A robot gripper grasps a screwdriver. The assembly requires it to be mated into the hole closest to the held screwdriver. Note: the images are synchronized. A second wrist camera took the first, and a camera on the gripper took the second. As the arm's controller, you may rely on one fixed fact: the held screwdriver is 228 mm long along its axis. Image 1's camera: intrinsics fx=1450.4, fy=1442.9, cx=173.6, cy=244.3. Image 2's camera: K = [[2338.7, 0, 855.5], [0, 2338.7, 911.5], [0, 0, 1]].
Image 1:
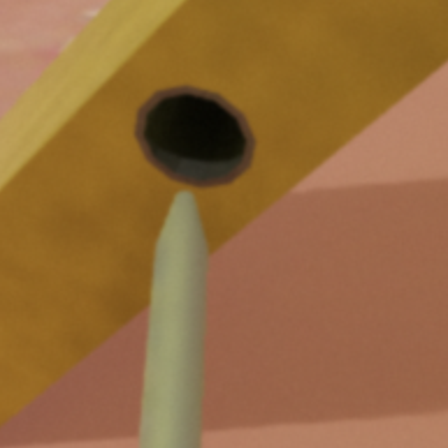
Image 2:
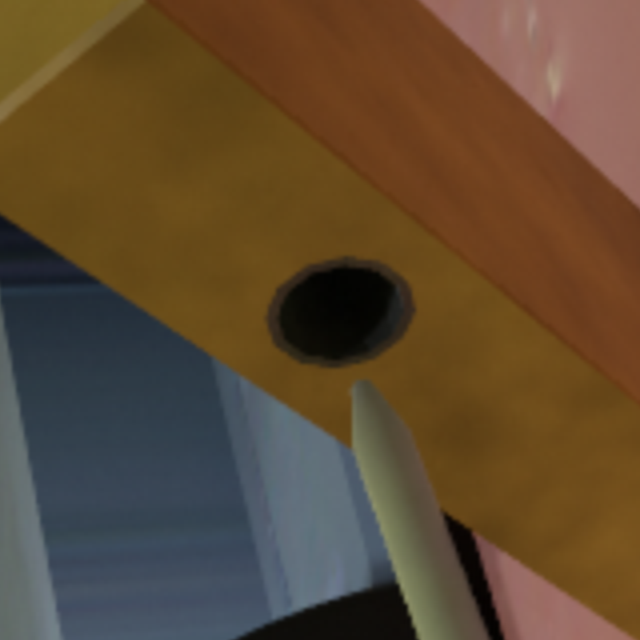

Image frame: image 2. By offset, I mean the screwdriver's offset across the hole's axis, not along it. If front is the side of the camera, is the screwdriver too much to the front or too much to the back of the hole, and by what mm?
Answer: Too much to the front, 1.8 mm.
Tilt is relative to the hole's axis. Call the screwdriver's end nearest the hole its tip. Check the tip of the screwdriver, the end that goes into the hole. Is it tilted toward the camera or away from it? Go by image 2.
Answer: Away from it
